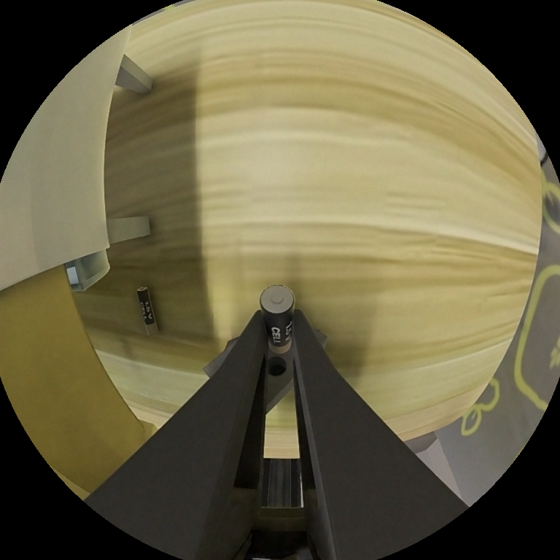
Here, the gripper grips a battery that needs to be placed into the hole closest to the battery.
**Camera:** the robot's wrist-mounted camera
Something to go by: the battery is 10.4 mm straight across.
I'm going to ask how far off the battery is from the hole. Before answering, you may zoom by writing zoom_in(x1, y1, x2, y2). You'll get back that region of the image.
zoom_in(210, 280, 340, 410)
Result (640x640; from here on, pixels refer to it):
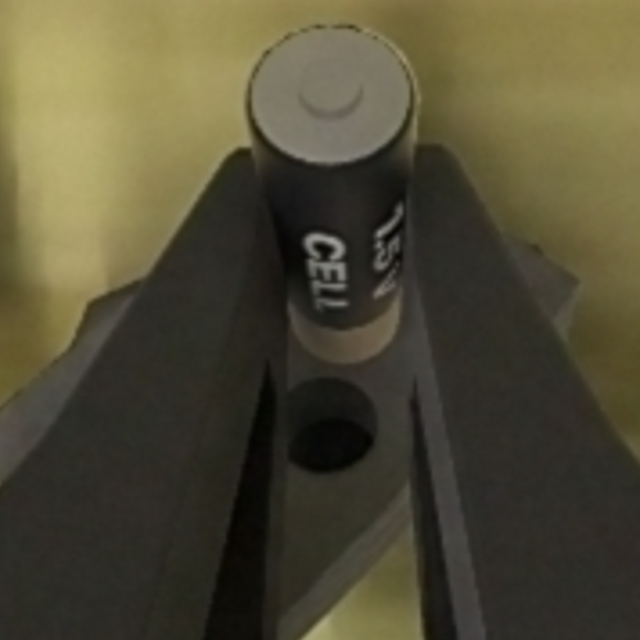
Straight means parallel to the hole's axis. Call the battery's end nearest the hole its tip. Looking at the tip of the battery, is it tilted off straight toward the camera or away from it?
Away
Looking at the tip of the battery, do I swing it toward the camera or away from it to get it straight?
Toward
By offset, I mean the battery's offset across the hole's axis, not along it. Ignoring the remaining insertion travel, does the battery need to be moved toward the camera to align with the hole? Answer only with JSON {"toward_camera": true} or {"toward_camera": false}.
{"toward_camera": true}
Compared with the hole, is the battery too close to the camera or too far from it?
Too far
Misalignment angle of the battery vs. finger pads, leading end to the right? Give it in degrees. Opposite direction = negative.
-1
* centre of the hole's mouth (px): (324, 424)
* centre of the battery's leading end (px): (345, 314)
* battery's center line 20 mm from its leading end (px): (340, 239)
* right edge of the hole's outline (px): (377, 415)
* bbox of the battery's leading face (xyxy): [291, 264, 398, 365]
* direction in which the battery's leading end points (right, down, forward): [0.02, 0.58, 0.82]
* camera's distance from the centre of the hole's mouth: 11.6 cm
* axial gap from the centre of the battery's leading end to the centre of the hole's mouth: 2.0 cm
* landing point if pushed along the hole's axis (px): (355, 394)
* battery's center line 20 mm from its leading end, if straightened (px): (330, 200)
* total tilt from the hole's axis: 11°
